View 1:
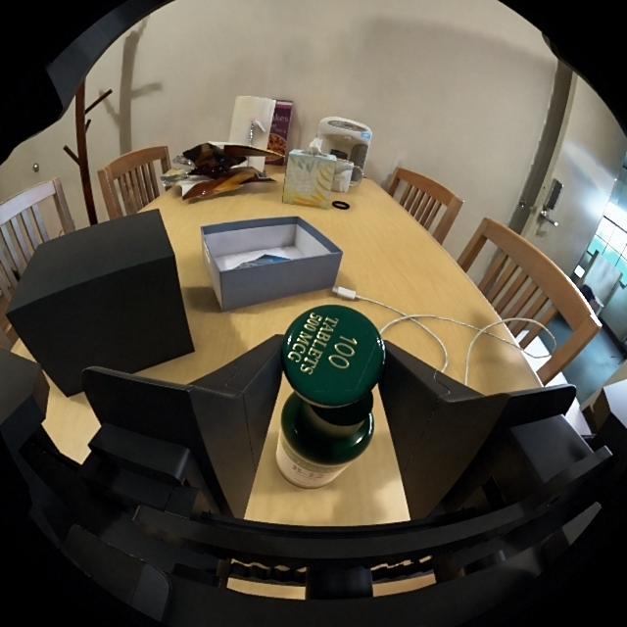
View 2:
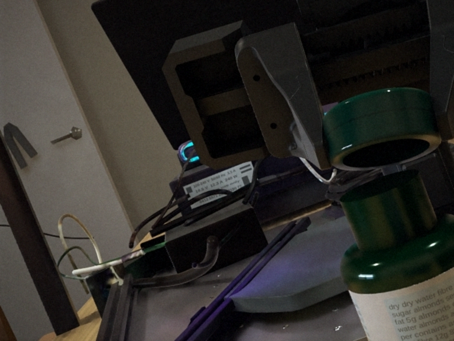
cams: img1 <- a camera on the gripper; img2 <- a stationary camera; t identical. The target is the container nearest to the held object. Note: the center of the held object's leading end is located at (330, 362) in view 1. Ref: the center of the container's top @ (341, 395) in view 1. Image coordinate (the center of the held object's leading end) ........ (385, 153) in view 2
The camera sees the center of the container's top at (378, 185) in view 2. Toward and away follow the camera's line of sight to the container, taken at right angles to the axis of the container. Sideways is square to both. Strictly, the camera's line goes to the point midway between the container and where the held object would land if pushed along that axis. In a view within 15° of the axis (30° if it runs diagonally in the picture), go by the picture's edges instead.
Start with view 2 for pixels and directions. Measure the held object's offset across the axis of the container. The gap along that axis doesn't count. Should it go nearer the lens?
No
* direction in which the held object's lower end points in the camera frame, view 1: [-0.02, 0.41, 0.91]
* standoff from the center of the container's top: 11.7 mm
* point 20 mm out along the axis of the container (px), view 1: (353, 369)
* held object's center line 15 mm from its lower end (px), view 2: (377, 114)

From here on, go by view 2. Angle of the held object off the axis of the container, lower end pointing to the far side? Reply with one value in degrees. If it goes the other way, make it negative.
-24

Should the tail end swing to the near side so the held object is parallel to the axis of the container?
yes

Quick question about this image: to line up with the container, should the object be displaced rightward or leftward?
It should be displaced leftward.

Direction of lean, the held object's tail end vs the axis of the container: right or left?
right

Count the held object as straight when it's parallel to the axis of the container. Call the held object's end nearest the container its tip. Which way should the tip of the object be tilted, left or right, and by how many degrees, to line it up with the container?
Right, 9 degrees
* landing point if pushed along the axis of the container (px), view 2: (397, 184)
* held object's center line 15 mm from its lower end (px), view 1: (333, 353)
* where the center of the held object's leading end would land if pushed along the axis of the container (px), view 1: (324, 377)

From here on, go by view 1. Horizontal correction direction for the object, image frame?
right

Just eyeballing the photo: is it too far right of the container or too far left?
It's too far left.
